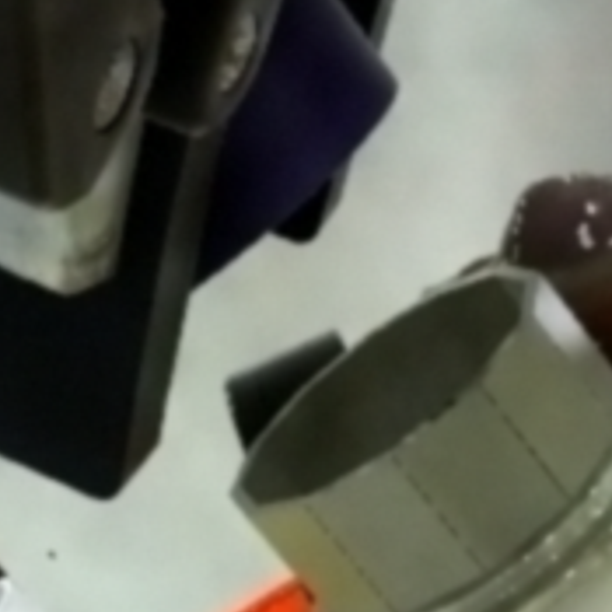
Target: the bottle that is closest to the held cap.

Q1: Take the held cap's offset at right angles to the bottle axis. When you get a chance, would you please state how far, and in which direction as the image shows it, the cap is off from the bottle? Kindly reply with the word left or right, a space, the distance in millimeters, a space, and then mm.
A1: left 2 mm
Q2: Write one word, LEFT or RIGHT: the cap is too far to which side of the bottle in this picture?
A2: LEFT
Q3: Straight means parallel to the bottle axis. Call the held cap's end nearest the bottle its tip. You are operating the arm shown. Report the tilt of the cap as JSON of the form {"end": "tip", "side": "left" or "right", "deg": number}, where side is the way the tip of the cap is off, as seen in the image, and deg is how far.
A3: {"end": "tip", "side": "left", "deg": 1.6}
